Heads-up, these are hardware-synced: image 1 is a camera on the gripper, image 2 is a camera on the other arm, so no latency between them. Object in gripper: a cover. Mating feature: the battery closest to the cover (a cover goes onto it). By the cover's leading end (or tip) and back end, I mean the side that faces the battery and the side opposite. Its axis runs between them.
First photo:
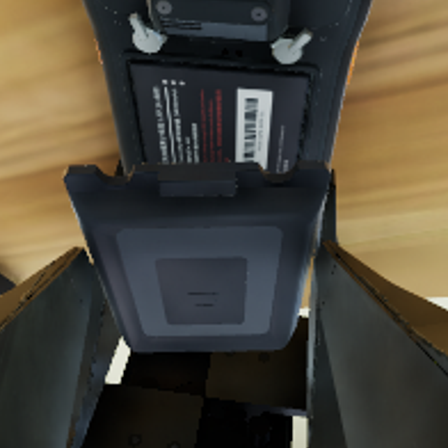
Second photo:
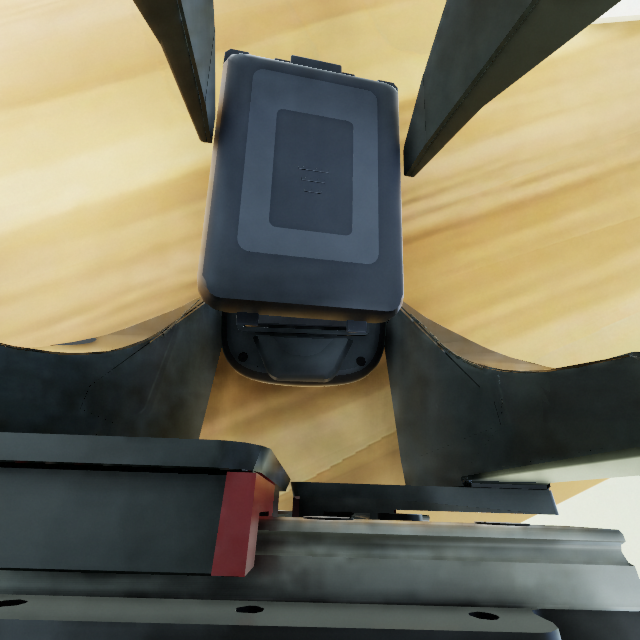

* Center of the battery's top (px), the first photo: [220, 162]
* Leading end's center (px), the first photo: [203, 267]
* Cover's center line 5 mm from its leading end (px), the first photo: [203, 282]
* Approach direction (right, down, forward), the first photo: [0.13, -0.83, 0.54]
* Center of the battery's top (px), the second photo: [307, 243]
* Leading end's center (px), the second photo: [309, 188]
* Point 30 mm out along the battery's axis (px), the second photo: [307, 205]
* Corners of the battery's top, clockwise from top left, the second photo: [256, 166], [365, 173], [364, 329], [242, 324]
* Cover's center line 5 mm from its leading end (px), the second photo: [311, 178]
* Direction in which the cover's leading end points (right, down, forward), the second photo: [-0.18, 0.22, 0.96]
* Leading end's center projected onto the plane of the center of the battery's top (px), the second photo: [308, 244]
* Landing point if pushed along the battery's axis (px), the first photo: [221, 162]
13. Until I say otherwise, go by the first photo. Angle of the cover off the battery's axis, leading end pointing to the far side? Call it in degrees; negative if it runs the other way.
1
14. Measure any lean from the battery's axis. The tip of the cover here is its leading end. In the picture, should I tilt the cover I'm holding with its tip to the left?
No
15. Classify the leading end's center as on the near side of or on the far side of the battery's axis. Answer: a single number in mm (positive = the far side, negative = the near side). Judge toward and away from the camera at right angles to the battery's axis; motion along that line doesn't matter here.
0.1
